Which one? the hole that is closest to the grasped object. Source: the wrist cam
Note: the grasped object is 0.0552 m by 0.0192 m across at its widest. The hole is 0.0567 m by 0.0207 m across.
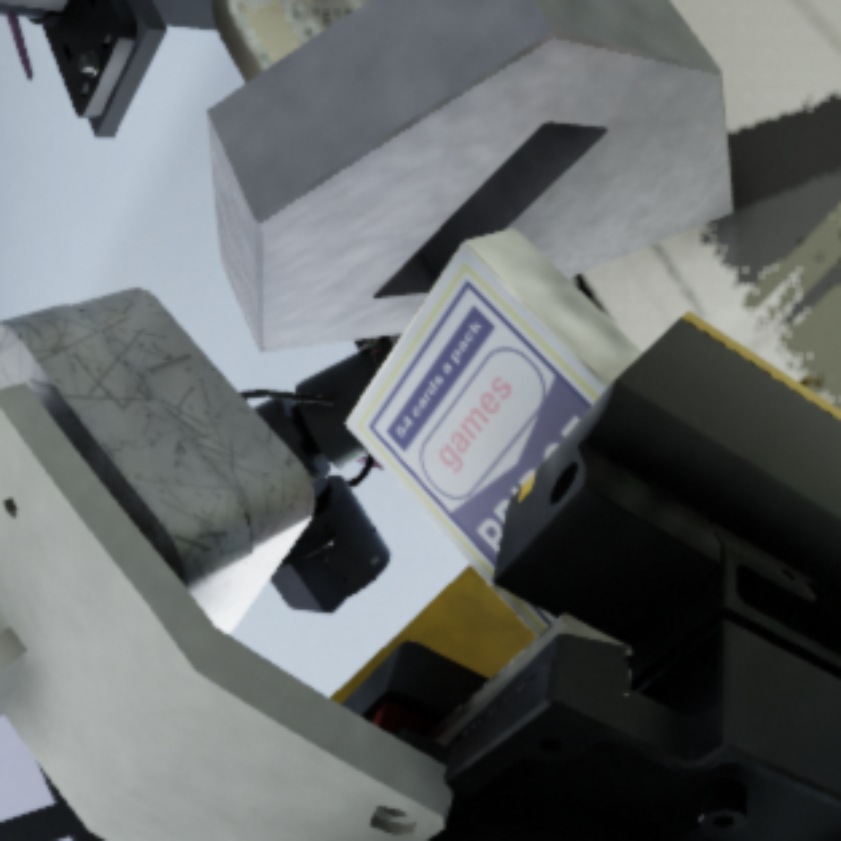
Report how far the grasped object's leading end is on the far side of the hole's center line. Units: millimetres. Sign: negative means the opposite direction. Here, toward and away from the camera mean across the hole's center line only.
18.6
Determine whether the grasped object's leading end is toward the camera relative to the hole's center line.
no
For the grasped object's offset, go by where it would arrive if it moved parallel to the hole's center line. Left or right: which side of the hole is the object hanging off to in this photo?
left
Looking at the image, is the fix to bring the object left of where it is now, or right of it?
The fix is to bring it right.
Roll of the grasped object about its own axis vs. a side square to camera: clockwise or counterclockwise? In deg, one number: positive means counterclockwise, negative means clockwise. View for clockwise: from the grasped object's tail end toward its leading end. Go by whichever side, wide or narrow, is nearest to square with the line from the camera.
35.7
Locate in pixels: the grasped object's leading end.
(424, 328)
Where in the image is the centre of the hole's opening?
(485, 216)
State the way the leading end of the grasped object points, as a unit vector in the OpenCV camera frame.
[-0.65, -0.68, 0.34]
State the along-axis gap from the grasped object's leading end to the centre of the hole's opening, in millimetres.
8.3 mm
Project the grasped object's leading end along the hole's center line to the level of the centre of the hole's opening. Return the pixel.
(407, 295)
